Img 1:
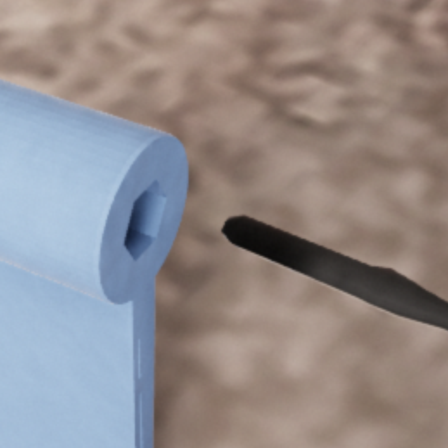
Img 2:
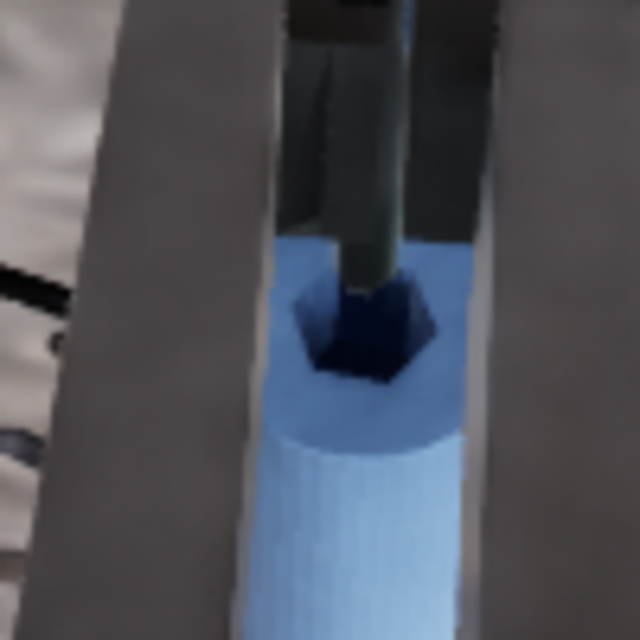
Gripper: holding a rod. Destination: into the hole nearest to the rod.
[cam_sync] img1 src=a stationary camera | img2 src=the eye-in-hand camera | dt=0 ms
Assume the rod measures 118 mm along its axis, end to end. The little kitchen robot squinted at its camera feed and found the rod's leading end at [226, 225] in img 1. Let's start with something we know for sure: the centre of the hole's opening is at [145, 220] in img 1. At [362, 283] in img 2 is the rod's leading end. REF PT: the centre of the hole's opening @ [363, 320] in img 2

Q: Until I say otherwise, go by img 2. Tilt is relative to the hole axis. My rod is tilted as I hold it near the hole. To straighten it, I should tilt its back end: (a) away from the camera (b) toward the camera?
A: b
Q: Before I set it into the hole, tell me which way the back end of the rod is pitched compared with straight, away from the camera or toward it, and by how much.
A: Away from the camera by 5°
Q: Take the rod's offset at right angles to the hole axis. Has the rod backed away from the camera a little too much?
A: No
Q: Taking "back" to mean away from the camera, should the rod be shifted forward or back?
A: back
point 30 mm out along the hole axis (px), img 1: [396, 310]
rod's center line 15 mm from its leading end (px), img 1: [354, 279]
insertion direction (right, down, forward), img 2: [0.01, 0.58, 0.82]
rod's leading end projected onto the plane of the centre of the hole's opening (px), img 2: [356, 367]
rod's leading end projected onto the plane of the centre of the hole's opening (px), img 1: [144, 196]
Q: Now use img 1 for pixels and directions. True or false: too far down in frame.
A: False
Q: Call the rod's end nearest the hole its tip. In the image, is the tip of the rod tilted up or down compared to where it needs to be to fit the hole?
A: up
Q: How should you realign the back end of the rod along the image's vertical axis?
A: Tilt it up
